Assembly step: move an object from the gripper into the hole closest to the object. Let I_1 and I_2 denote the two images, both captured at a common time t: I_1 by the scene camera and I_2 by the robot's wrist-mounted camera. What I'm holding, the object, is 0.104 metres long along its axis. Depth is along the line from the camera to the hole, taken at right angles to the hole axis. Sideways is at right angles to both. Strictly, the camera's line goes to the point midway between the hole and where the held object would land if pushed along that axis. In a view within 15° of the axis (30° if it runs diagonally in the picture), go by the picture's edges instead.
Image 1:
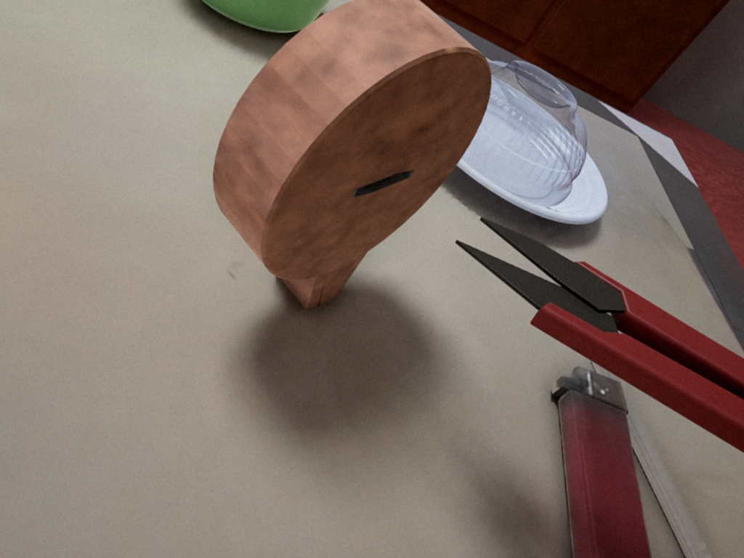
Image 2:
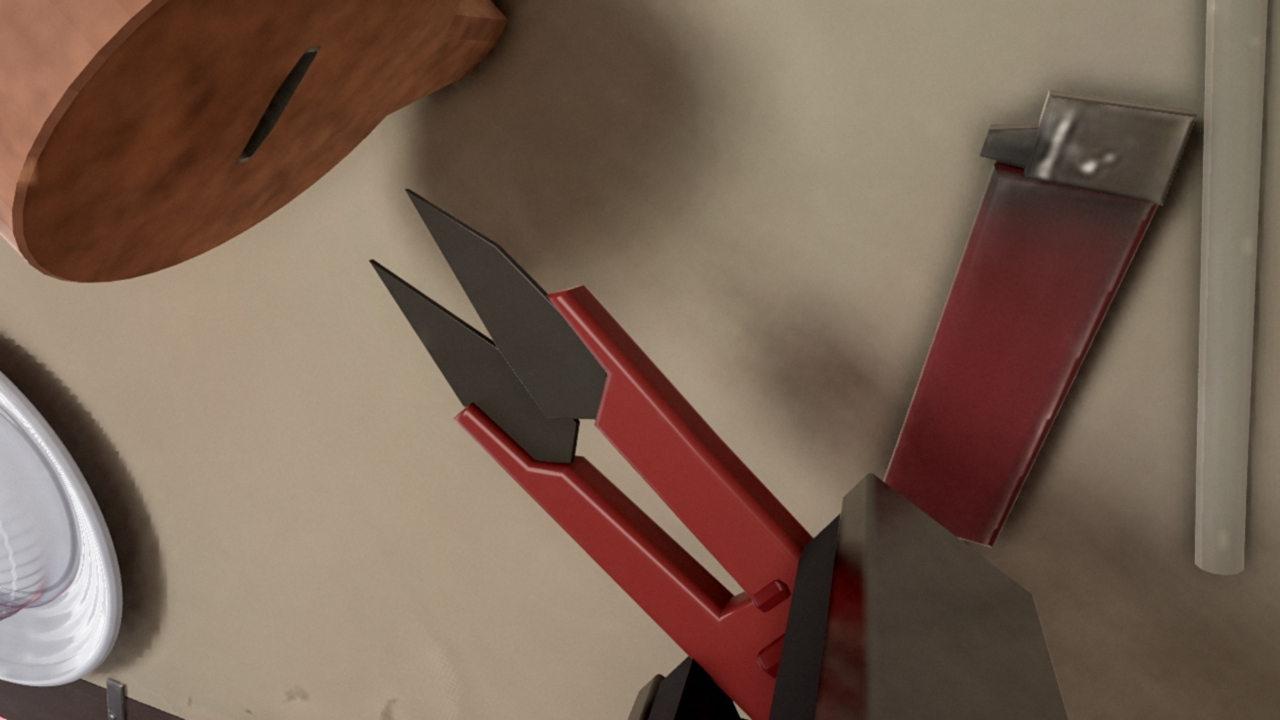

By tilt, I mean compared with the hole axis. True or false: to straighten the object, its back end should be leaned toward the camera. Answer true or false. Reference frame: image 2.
false
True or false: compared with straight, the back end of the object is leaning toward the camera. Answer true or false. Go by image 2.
true
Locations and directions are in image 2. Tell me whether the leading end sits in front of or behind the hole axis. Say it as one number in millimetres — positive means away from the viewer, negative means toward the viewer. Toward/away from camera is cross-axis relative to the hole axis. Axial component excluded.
-6.3
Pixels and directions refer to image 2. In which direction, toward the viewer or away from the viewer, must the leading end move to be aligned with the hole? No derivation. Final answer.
Away
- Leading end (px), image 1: (468, 229)
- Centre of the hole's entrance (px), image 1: (384, 182)
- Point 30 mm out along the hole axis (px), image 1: (472, 274)
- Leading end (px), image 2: (388, 225)
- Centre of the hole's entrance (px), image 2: (276, 107)
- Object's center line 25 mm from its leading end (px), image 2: (522, 367)
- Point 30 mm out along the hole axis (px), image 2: (436, 278)
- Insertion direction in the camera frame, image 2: [-0.68, -0.73, -0.07]
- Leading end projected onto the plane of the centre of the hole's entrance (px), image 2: (262, 91)
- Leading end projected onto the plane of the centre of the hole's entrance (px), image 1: (403, 163)
